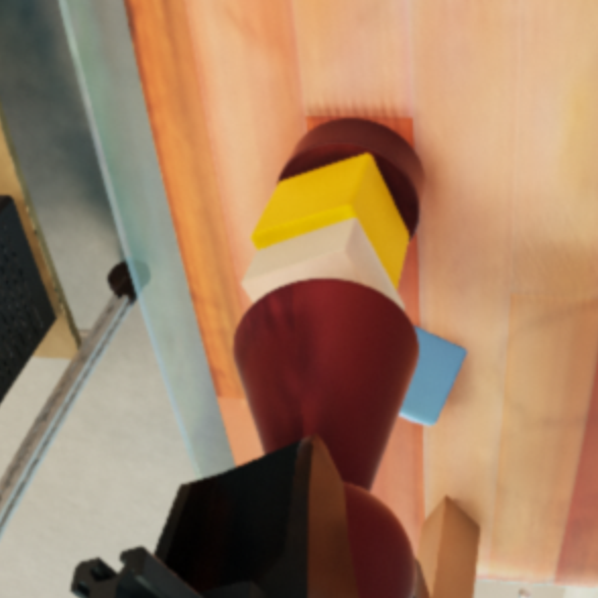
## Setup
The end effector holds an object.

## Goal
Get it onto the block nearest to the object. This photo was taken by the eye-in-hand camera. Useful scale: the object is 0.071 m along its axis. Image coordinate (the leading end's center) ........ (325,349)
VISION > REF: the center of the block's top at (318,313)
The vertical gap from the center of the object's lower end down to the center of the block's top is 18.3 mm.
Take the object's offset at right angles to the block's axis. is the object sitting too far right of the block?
yes
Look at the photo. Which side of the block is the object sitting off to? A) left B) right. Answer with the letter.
B
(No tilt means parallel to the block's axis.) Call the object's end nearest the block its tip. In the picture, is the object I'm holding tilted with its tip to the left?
Yes
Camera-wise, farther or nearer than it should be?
Nearer
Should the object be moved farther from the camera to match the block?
Yes
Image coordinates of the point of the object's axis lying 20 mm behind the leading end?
(324,418)
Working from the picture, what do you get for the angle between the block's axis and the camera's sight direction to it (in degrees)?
41°
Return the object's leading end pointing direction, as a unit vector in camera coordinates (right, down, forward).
[-0.02, -0.70, 0.71]
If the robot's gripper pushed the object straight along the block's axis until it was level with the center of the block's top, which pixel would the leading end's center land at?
(342,297)
